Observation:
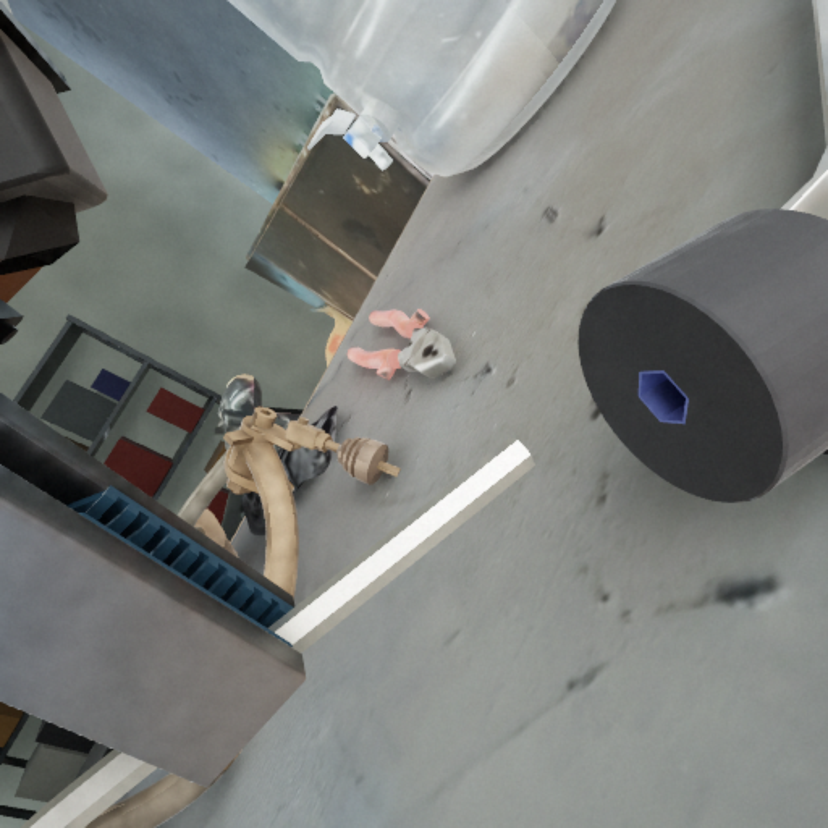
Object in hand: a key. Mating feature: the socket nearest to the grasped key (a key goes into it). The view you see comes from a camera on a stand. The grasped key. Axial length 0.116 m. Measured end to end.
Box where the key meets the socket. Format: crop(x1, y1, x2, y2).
crop(310, 200, 750, 640)
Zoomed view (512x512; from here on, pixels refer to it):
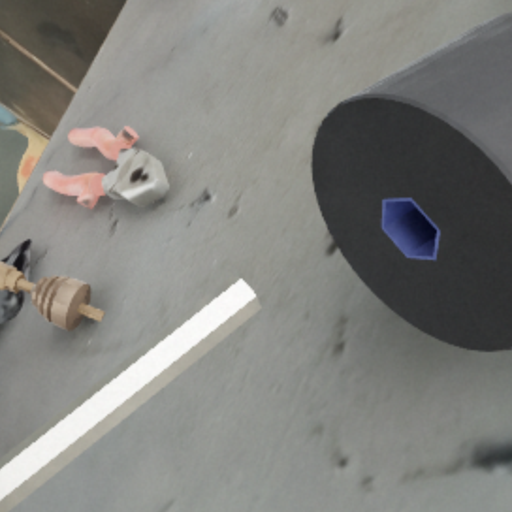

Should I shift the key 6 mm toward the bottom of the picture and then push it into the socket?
Not yet. Swing the key's back end 7 degrees toward the top of the picture and 6 degrees toward the viewer, pivoting on its leading end. Then make that move, and guide it straight in.

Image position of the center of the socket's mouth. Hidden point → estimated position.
(408, 229)

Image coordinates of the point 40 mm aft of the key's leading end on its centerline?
(54, 448)

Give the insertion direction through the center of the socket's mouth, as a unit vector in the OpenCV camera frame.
[0.85, -0.49, 0.20]

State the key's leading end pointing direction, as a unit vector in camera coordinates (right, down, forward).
[0.78, -0.61, 0.12]

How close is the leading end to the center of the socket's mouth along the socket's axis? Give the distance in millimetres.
30 mm

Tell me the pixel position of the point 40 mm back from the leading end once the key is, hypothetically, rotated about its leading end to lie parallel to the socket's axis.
(35, 423)

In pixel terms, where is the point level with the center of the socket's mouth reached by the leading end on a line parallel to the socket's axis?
(387, 203)
